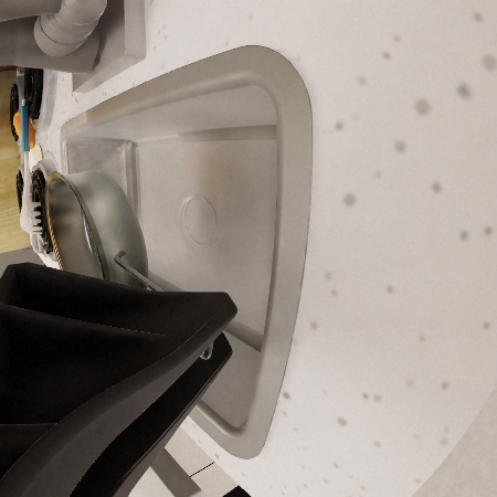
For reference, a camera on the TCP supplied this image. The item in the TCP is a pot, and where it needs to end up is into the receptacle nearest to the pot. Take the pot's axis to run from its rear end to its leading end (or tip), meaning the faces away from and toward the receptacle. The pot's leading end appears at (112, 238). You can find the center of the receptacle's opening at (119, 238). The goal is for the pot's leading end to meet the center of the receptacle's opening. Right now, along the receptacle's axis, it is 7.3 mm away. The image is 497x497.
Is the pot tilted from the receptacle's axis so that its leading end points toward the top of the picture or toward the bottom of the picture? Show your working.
Leading end at (112, 238)
20 mm back along its center line: (83, 247)
If it were straight, that would be at (83, 244)
The difference has a component of 3.4 px toward the bottom of the picture
At about 1.65 px/mm, that's 3.4 / 1.65 = 2.1 mm
Its rear end leans asin(2.1 / 20) = 6° that way, so its leading end points toward the top of the picture
Answer: Up

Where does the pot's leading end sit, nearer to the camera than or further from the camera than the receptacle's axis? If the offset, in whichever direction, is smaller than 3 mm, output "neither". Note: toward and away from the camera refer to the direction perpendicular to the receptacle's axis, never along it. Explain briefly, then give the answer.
Leading end at (112, 238), receptacle at (119, 238)
Gap along the axis ≈ 7.3 mm
Pushed straight in, it lands at (123, 236)
Its miss has a component of 4.4 px nearer to the camera
Scale that way ≈ 0.62 px/mm
Offset = 4.4 / 0.62 = 7.1 mm
Answer: Nearer
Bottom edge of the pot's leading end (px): (132, 302)
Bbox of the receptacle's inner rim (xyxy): [61, 68, 275, 448]
